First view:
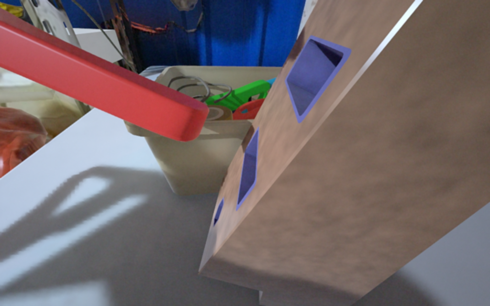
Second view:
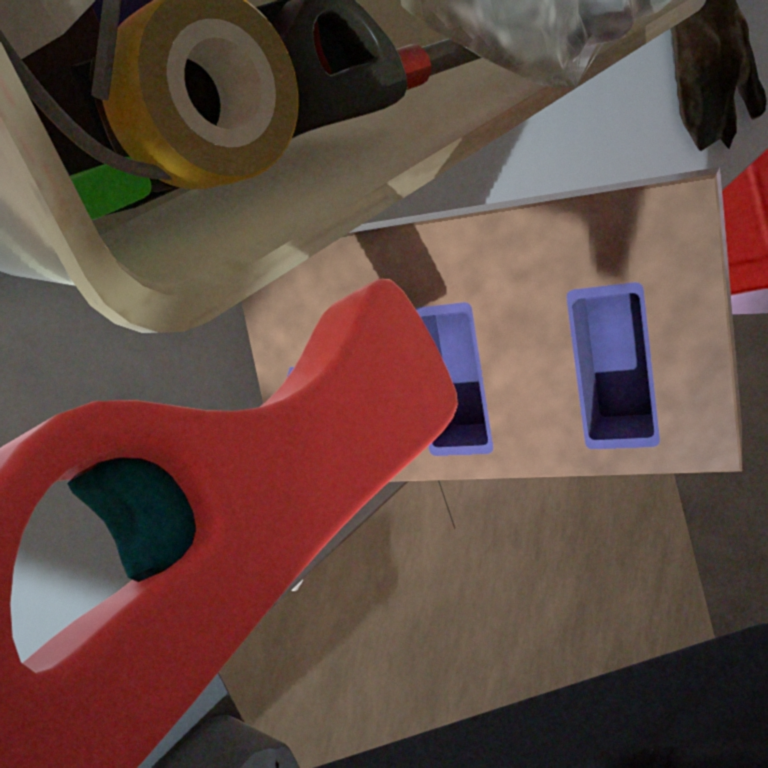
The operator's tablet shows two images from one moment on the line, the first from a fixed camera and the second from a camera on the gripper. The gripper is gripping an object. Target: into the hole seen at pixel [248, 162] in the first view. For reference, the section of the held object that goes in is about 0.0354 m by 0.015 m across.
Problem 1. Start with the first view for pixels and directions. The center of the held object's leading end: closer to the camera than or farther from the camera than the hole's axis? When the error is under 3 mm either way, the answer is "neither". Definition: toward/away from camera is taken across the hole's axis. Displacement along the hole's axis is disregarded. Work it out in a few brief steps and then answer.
The first view: leading end at (203, 124), hole at (248, 162)
The second view: leading end at (407, 349), hole at (449, 381)
Let g be the gap along the axis, d the offset away from the first view's camera, and s the offset downward in the first view
s ≈ -8.7 mm
In the first view it looks 27.7 mm out along the axis: 0.98 g + 0.22 d + 0.01 s = 27.7
In the second view it looks -12.4 mm across the axis (down is positive): -1.0 d + 0.01 s = -12.4
Solving: g = 25.6 mm, d = 12.3 mm
=> Farther

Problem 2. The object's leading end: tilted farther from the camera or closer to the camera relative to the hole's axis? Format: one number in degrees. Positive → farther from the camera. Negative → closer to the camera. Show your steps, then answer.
If it were straight, the object would be seen about 95° from end-on
It's seen about 93° from end-on
Its back end leans 95 - 93 = 2° closer to the camera, so its leading end points farther from the camera
=> 2

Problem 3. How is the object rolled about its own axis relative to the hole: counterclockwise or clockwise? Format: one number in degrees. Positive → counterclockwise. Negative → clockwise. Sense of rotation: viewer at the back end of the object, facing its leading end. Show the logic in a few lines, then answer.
Across its leading end, its midline runs from (198, 137) to (209, 110)
Matched to the hole, that would run from (199, 135) to (208, 111)
So it's rolled about 20° counterclockwise
=> 20

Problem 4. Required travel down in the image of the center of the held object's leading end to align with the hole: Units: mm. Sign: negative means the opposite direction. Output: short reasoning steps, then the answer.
Leading end at (203, 124), hole at (248, 162)
Gap along the axis ≈ 25.8 mm
Pushed straight in, it lands at (250, 144)
Its miss has a component of 17.9 px up in the image
Scale that way ≈ 2.06 px/mm
Offset = 17.9 / 2.06 = 8.7 mm
=> 8.7

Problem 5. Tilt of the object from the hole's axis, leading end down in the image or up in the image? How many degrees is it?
1 degree down

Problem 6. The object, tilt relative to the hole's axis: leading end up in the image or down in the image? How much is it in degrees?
1 degree down

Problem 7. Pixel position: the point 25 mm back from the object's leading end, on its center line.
(152, 101)

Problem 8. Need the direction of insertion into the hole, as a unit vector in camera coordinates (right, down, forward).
[0.91, 0.37, 0.18]

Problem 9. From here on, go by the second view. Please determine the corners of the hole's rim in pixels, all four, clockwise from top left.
(410, 317), (468, 311), (489, 445), (432, 447)

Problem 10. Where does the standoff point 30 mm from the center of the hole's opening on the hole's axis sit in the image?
(411, 415)

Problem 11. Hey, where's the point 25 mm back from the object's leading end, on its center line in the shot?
(369, 378)

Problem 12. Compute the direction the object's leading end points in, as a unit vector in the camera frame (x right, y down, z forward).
[0.34, -0.28, 0.90]

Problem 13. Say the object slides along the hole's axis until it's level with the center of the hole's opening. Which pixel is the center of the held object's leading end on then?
(440, 326)

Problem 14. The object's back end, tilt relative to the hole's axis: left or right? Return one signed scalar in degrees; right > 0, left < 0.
2

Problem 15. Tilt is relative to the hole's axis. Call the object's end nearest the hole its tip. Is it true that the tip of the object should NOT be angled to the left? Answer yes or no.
yes
